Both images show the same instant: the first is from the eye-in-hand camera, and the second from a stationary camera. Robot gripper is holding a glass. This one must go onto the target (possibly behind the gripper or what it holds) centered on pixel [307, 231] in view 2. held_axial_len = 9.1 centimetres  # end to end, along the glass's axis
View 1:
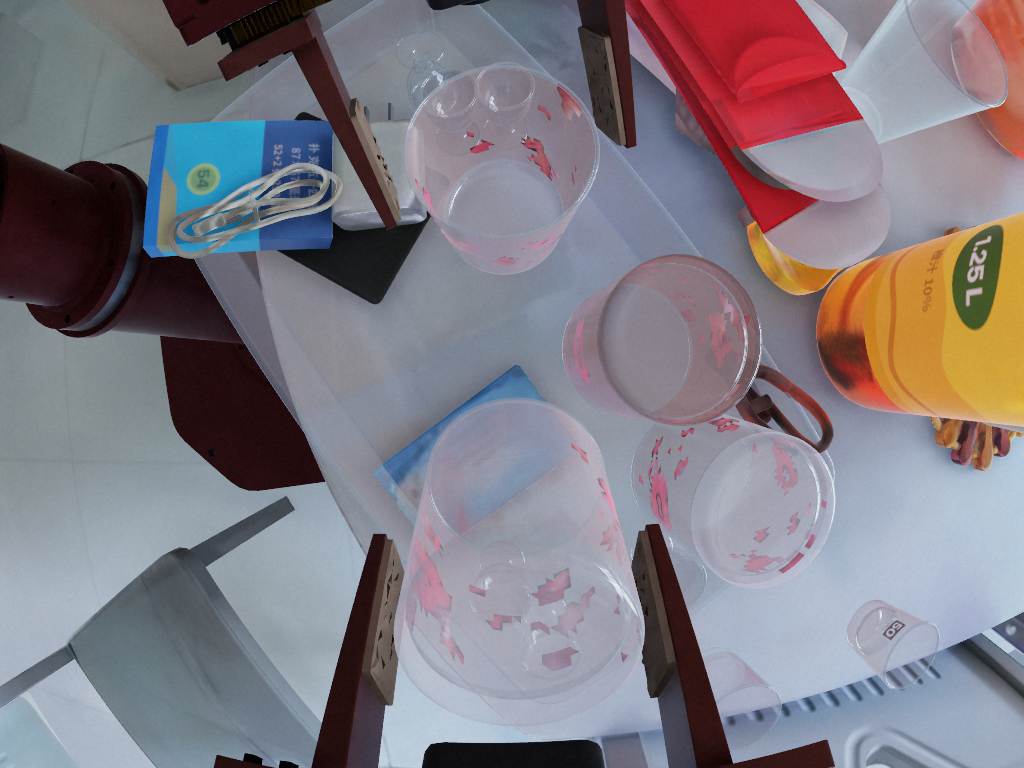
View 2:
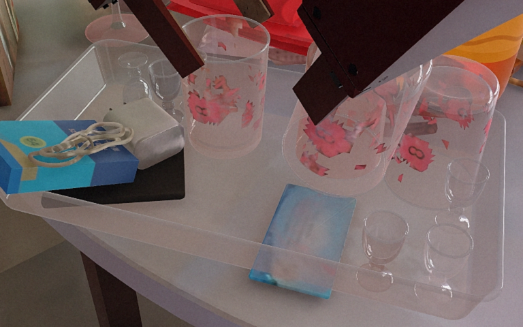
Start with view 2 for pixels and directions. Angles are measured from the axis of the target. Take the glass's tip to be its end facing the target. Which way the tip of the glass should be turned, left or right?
It should be turned to the right.
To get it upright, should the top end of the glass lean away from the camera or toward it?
away
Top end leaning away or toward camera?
toward
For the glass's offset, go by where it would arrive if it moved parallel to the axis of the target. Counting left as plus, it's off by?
-11.8 mm
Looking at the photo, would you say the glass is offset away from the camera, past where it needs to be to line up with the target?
Yes
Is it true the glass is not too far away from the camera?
No
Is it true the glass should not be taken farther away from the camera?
Yes
